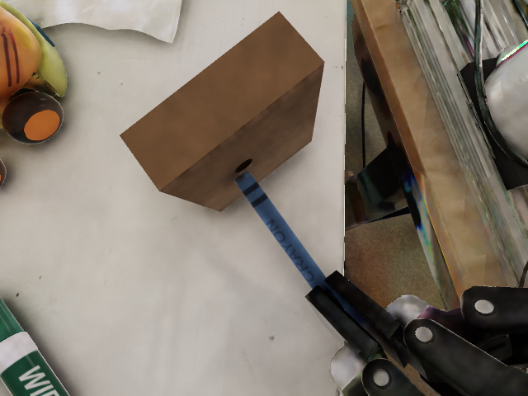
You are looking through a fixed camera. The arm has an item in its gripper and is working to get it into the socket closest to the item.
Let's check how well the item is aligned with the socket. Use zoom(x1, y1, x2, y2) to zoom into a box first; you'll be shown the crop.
zoom(180, 150, 300, 270)
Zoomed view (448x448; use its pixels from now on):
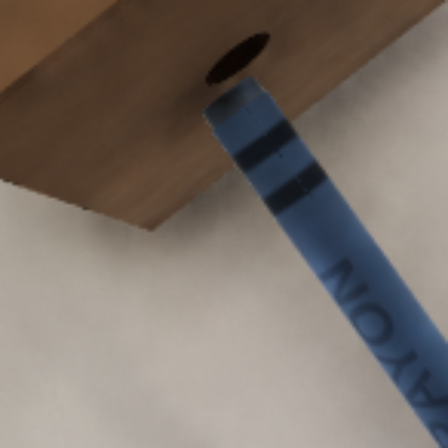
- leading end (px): (226, 92)
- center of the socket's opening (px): (237, 59)
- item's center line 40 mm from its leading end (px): (430, 377)
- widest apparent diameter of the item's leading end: 65 px
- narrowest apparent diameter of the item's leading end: 3 px
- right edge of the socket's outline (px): (269, 34)
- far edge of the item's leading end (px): (227, 93)
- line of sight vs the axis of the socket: 74°
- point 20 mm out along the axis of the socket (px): (344, 197)
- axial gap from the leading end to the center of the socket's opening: 2.4 mm
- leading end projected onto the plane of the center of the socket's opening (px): (213, 76)
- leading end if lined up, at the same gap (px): (250, 75)
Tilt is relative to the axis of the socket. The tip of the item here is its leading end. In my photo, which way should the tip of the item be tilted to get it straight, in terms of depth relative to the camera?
Away from the camera
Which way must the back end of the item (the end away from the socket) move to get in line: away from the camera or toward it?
Toward it
